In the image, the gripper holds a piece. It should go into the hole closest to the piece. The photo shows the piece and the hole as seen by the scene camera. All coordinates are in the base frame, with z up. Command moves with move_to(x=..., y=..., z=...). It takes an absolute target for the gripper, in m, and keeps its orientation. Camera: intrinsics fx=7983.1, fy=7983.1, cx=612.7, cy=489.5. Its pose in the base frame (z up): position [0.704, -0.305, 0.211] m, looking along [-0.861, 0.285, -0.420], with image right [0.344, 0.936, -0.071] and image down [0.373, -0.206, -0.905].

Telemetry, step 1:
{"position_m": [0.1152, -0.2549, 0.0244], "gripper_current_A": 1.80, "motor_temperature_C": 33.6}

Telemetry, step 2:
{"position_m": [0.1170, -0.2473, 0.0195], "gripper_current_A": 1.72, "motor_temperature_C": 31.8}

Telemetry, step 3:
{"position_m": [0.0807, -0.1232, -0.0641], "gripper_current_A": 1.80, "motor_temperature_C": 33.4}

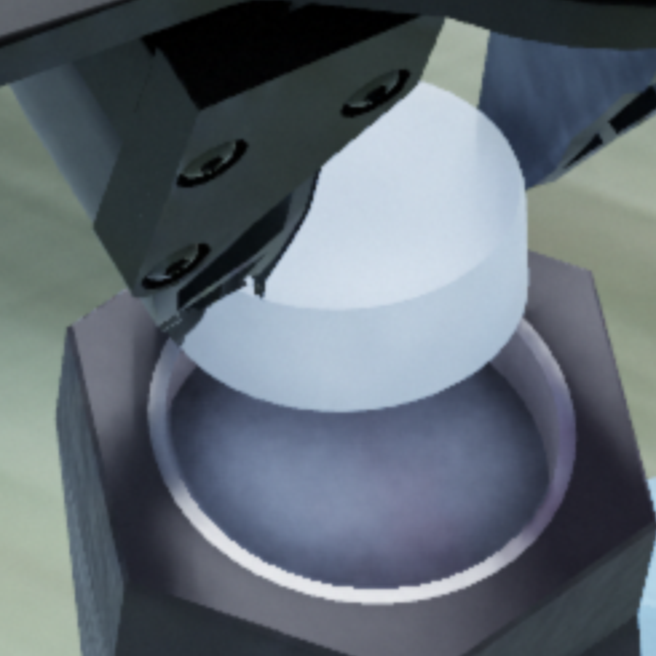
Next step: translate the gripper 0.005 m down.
move_to(x=0.0807, y=-0.1232, z=-0.0691)
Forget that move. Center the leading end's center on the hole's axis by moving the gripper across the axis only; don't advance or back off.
move_to(x=0.0898, y=-0.1245, z=-0.0700)
